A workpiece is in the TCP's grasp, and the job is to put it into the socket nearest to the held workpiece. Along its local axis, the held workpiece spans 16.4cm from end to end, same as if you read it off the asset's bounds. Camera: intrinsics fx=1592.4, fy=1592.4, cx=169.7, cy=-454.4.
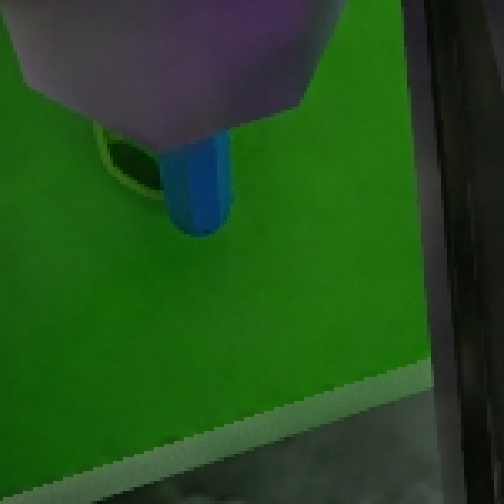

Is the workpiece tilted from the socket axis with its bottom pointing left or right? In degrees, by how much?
14° right
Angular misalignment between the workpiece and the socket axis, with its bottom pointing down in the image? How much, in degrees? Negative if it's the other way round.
0
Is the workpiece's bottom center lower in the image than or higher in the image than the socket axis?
Lower
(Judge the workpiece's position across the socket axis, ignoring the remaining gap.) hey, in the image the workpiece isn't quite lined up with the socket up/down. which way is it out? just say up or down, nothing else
down
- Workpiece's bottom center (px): x=199, y=209
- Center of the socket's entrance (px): x=162, y=126
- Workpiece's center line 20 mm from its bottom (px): x=190, y=129
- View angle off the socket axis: 20°
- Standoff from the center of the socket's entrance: 1.7 mm
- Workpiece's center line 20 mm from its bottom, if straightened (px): x=262, y=132
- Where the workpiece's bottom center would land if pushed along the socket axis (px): x=194, y=215
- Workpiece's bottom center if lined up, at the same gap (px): x=166, y=120
